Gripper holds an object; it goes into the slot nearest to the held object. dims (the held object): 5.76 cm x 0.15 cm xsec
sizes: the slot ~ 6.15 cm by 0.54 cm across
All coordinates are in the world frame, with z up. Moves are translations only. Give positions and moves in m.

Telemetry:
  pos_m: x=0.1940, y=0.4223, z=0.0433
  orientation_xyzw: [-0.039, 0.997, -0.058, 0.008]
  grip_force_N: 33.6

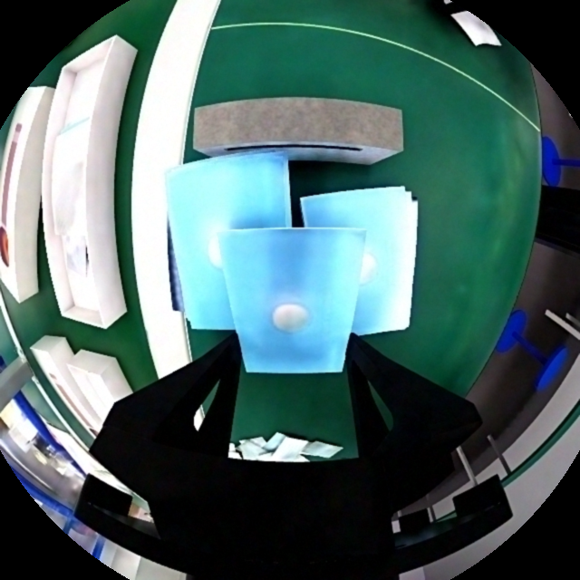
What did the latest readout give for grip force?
33.6 N
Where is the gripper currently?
x=0.1940, y=0.4223, z=0.0433
